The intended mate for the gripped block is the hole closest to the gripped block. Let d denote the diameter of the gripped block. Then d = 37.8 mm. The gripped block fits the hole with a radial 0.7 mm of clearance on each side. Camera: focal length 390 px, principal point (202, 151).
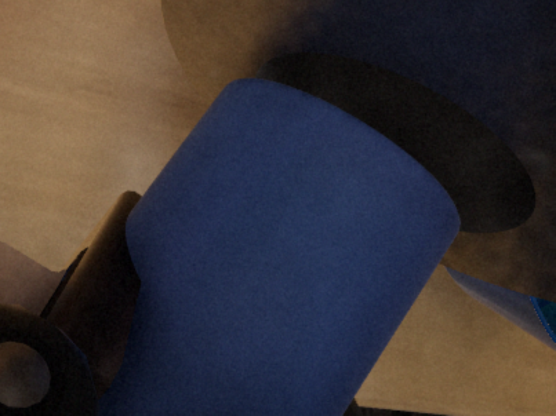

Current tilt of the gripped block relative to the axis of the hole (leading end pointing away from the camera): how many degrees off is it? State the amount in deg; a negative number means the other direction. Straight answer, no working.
-5
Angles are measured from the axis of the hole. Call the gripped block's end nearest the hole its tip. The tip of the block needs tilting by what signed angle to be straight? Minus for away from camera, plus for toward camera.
-5°
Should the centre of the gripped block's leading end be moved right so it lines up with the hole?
yes
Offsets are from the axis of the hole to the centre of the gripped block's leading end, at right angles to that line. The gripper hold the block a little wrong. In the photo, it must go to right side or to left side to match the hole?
Right side
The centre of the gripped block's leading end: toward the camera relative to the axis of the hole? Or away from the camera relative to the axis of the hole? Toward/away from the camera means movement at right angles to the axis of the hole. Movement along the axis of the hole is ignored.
away
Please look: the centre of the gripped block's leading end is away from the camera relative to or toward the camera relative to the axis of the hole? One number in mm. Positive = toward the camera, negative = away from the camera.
-1.9
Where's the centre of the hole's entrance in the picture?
(367, 151)
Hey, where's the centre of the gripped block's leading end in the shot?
(329, 156)
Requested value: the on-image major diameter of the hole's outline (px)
309
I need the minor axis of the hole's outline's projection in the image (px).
127
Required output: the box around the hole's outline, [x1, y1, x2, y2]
[254, 52, 534, 232]
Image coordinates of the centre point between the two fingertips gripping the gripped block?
(186, 299)
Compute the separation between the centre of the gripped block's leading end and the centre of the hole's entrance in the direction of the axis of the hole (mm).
2.9
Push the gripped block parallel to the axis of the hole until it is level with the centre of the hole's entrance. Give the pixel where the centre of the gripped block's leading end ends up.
(339, 141)
